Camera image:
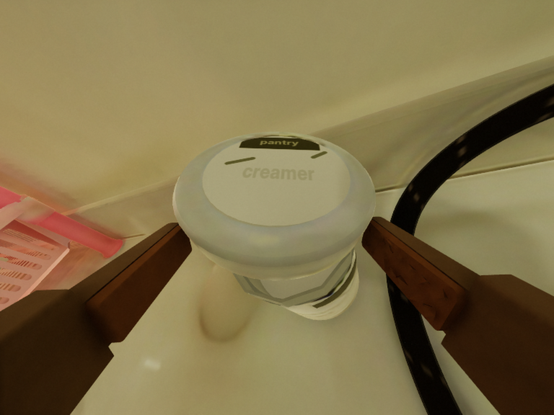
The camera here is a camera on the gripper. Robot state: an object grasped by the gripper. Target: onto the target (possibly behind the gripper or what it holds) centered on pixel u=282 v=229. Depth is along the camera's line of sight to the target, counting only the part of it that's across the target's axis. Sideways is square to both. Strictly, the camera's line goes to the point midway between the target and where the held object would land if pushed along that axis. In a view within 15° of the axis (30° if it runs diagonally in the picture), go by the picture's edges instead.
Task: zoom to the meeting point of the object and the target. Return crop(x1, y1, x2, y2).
crop(150, 30, 460, 340)
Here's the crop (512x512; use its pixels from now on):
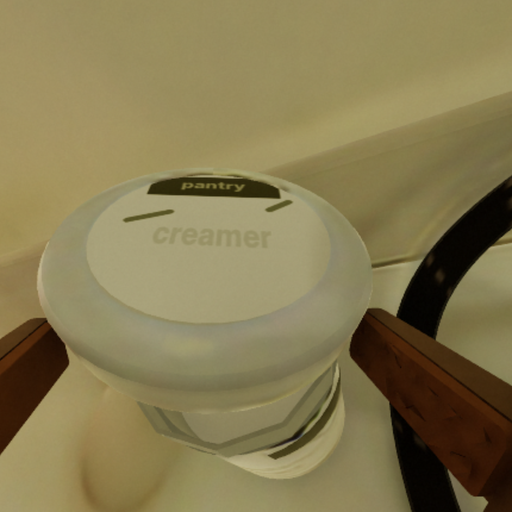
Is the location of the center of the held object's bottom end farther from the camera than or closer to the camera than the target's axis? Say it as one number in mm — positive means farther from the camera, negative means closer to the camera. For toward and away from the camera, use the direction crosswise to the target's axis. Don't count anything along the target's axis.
+2.5
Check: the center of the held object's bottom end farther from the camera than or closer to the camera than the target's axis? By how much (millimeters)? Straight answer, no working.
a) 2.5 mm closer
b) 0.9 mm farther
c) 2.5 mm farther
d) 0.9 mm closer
c
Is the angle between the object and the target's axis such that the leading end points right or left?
Left
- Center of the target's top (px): [218, 329]
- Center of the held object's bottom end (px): [207, 273]
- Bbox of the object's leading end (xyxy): [62, 202, 352, 415]
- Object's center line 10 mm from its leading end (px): [207, 249]
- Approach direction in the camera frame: [0.36, 0.61, 0.70]
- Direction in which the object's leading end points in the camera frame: [0.01, 0.67, 0.75]
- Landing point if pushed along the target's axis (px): [230, 316]
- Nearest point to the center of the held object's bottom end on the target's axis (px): [192, 288]
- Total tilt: 20.4 degrees
